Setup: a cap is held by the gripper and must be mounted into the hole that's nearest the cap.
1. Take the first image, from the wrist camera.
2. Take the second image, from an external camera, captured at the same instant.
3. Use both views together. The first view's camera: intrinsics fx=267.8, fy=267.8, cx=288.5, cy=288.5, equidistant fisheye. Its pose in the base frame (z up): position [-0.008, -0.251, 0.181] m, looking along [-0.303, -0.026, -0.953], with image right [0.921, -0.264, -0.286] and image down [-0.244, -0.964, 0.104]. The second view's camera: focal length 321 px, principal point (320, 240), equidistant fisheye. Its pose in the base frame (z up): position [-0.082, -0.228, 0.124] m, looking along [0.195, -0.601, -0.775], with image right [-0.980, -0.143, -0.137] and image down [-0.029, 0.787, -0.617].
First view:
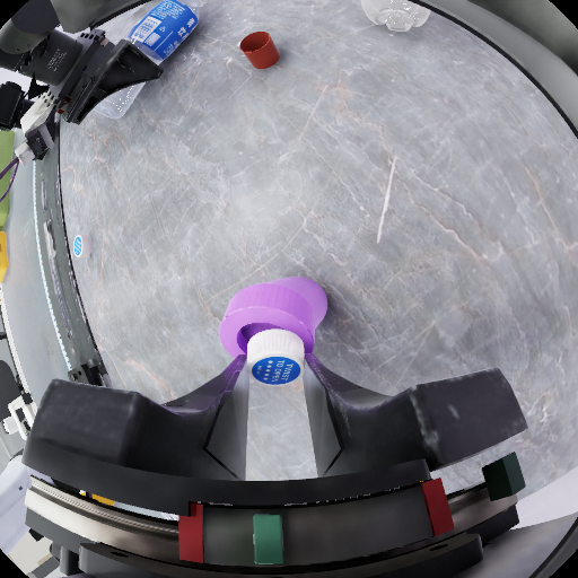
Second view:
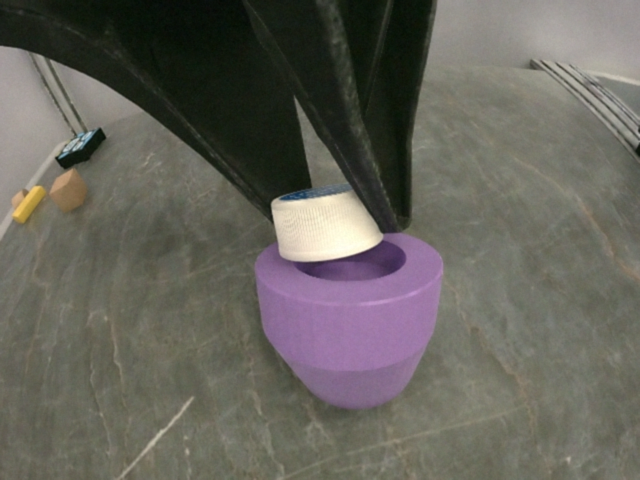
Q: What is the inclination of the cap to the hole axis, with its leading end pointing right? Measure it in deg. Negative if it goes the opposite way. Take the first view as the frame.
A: -9

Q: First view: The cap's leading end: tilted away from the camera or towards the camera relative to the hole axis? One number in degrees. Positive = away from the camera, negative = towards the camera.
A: +2

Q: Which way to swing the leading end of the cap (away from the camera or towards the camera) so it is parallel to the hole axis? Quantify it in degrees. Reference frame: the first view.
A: towards, 2°

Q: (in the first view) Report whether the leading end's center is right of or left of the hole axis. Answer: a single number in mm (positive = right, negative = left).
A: +5.9
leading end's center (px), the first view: (275, 348)
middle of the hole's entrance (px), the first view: (265, 343)
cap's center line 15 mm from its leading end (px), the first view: (276, 370)
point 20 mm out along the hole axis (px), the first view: (259, 372)
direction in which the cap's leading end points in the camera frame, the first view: [-0.06, -0.60, 0.80]
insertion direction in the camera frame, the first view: [0.10, -0.60, 0.79]
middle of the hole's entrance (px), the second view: (348, 255)
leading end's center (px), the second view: (331, 243)
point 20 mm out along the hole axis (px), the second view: (347, 185)
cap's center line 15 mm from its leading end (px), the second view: (322, 192)
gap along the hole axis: 2.5 mm
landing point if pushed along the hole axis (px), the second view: (331, 251)
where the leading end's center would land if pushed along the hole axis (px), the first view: (276, 345)

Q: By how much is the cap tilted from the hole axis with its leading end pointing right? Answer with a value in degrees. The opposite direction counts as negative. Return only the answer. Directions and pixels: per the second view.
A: +8

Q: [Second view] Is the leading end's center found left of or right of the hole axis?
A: left

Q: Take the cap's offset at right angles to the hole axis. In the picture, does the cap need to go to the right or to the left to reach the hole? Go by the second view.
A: It needs to go to the right.
